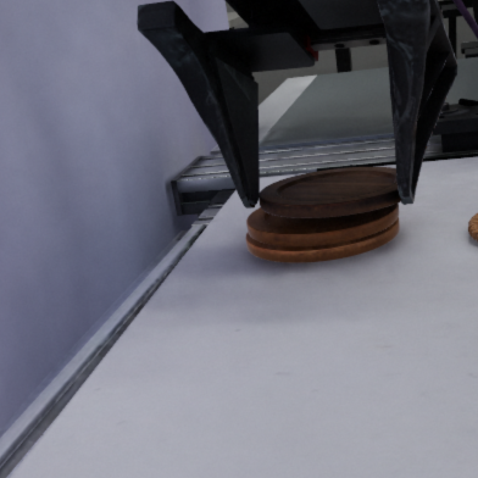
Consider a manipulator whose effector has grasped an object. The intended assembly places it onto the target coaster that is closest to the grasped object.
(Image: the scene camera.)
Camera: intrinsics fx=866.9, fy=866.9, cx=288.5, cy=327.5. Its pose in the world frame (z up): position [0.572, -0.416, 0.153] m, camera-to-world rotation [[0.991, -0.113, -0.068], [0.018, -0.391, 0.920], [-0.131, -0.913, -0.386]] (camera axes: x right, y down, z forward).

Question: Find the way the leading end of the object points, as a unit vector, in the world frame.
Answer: [-0.01, -0.02, -1.00]
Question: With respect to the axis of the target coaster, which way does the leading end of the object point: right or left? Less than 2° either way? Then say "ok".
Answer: ok
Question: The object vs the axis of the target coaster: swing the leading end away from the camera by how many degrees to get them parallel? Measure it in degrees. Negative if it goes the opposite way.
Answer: 1
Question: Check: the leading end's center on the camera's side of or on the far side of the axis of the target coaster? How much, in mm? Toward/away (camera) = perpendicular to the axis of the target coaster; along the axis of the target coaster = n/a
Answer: Hard to tell from this view: probably between 11.0 mm to the camera's side and 1.0 mm to the far side. I'd look again from closer, or from another side.
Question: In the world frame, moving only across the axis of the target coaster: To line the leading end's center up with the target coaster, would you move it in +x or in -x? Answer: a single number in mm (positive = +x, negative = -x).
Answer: -10.2
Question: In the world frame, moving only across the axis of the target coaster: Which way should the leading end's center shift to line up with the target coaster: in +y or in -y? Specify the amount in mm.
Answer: Hard to tell from this view: somewhere between 4.0 mm -y and 8.0 mm +y. A closer look or another angle would help.
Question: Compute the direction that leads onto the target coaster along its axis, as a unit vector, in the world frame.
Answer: [0.00, 0.00, -1.00]
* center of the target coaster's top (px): x=321, y=210
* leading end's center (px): x=337, y=197
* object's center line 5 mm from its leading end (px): x=336, y=188
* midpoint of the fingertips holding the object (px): x=321, y=196
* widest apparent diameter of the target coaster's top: 153 px
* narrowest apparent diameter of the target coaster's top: 41 px
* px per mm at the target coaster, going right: 1.7
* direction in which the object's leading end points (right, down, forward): [0.12, 0.92, 0.37]
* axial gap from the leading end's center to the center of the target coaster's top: 7.8 mm
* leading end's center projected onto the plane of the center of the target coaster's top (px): x=338, y=209
